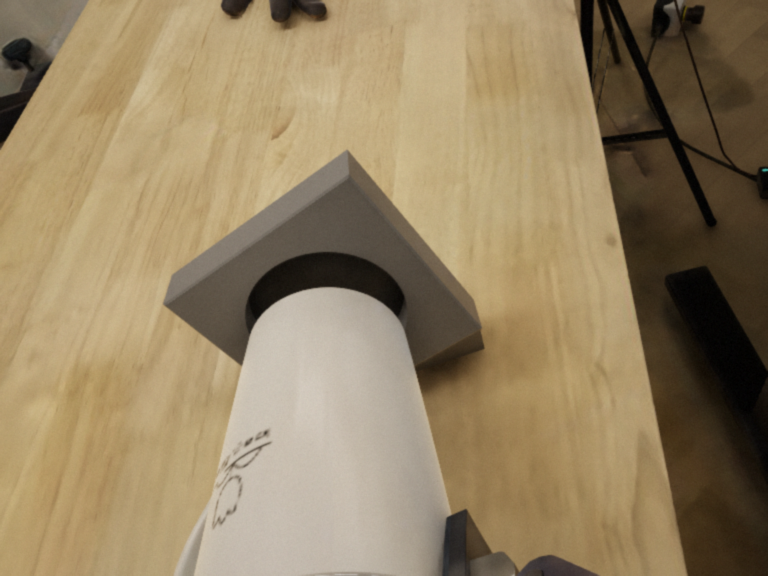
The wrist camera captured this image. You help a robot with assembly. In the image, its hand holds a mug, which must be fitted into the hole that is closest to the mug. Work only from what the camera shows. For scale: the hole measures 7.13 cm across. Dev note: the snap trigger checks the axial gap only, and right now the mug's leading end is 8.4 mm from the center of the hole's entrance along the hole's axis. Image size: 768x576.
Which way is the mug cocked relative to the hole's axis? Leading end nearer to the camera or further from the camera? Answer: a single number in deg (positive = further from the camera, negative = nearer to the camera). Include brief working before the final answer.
If it were straight, the mug would be seen about 43° from end-on
It's seen about 43° from end-on
Its tail end leans 43 - 43 = 0°
Answer: 0
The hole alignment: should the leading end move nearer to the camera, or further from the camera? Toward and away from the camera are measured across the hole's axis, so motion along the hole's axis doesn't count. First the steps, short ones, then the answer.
Leading end at [328, 344], hole at [327, 318]
Gap along the axis ≈ 8.4 mm
Pushed straight in, it lands at [328, 332]
Its miss has a component of 13.5 px further from the camera
Scale that way ≈ 1.7 px/mm
Offset = 13.5 / 1.7 = 7.9 mm
Answer: Nearer
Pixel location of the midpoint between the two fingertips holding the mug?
[449, 547]
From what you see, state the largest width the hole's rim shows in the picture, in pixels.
162
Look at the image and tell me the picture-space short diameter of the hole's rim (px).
123
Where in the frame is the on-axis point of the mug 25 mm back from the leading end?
[328, 386]
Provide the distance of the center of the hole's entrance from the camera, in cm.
28.6 cm
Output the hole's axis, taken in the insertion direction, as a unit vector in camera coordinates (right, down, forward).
[-0.08, -0.61, 0.79]
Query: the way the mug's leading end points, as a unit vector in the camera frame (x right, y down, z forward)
[-0.08, -0.61, 0.79]
